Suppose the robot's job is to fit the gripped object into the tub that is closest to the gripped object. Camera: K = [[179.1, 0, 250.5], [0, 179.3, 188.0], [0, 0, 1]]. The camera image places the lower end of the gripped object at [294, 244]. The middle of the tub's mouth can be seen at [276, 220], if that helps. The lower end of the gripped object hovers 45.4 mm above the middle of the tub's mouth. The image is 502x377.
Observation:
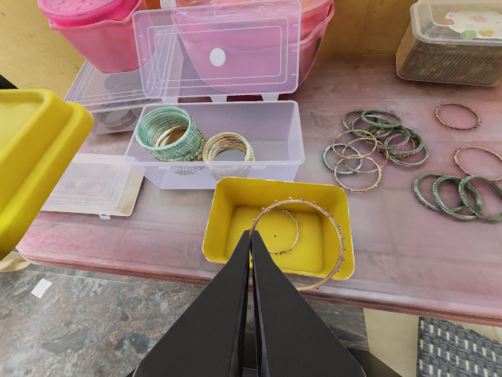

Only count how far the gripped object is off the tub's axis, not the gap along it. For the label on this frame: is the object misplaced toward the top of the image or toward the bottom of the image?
Bottom
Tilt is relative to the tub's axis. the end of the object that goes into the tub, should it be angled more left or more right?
left
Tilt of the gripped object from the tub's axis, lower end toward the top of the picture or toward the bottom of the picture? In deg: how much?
up, 28°
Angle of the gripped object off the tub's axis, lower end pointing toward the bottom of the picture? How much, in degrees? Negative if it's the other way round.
-28
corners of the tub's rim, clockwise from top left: [219, 177], [344, 186], [354, 280], [200, 258]
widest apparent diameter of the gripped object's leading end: 99 px
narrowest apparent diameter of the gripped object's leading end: 91 px
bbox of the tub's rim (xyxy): [200, 177, 354, 280]
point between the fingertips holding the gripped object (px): [251, 237]
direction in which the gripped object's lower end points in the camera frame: [0.19, -0.05, 0.98]
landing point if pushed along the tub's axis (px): [287, 253]
